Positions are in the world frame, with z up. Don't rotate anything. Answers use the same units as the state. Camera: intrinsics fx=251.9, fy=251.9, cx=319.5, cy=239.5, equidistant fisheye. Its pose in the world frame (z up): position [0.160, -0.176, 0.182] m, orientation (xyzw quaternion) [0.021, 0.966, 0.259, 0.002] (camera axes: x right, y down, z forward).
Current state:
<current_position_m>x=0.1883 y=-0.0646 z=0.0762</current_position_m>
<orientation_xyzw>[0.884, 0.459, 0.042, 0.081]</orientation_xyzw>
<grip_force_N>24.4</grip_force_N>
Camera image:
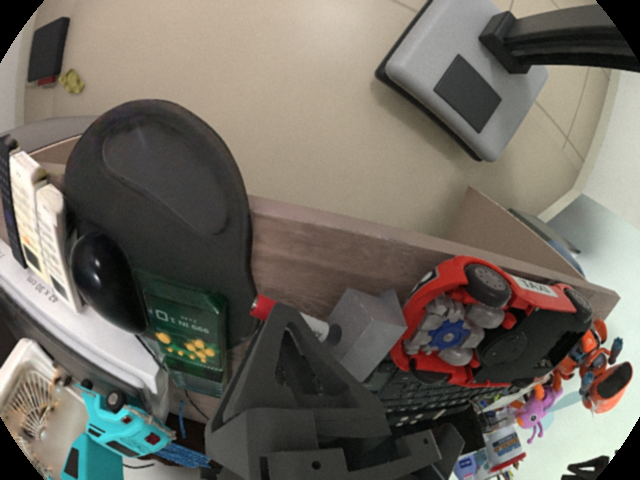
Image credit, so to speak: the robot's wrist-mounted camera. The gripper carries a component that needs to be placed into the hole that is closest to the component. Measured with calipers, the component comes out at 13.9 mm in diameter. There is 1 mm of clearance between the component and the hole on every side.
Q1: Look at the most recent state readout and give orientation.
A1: [0.884, 0.459, 0.042, 0.081]
